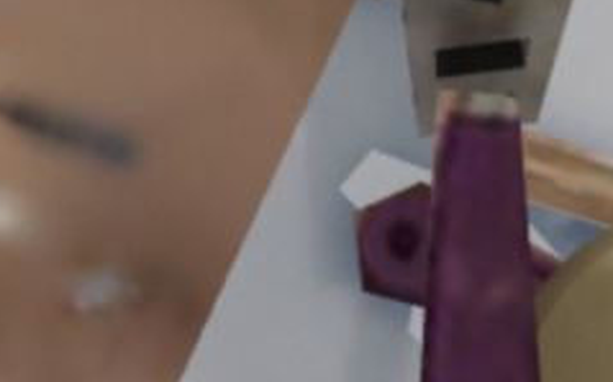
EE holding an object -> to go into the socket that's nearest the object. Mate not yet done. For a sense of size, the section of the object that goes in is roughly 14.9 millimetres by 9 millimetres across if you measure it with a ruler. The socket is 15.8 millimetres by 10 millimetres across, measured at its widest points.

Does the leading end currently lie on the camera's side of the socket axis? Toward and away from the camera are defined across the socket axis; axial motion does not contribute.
no
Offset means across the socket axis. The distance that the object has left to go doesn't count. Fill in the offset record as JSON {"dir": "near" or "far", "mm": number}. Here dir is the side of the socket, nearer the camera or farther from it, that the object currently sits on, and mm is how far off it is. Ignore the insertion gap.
{"dir": "far", "mm": 5.1}
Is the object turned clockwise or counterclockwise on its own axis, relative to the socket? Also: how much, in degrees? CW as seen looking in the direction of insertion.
5.1 degrees clockwise
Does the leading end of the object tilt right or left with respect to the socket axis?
right
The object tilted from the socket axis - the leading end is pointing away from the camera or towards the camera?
away
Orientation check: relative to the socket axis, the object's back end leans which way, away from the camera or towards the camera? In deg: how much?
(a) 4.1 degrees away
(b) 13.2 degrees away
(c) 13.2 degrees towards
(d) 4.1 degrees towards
c
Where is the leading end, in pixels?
[475, 107]
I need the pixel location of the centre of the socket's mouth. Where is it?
[481, 58]
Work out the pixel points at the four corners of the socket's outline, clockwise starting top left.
[434, 49], [531, 37], [524, 67], [436, 78]
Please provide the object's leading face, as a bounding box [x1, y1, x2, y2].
[434, 89, 518, 124]
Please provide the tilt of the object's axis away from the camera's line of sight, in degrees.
53.0
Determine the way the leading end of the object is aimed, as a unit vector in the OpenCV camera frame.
[0.02, -0.92, 0.39]
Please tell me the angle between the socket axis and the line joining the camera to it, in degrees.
62.2
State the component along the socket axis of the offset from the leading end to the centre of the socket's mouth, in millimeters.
6.3
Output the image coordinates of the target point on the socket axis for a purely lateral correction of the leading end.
[486, 92]
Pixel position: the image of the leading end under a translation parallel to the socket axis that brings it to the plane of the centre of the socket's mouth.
[470, 75]
